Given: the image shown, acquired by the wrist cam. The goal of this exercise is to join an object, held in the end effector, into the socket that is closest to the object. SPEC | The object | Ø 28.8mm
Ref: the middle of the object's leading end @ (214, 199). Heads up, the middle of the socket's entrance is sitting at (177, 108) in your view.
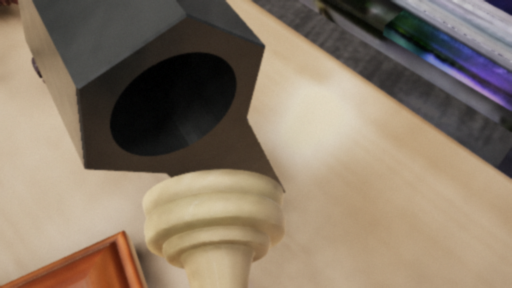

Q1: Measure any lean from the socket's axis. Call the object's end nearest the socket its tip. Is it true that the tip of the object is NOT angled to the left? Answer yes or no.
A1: yes
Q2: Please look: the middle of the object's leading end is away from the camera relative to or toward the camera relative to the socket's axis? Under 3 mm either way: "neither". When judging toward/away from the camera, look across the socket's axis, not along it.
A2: neither
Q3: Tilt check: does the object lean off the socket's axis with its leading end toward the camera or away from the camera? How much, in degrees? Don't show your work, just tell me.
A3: 0 deg
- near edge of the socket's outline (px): (151, 66)
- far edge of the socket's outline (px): (196, 141)
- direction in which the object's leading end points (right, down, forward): [-0.11, -0.86, 0.49]
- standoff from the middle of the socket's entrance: 0.0242 m
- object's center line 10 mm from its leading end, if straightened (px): (238, 237)
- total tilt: 25 deg
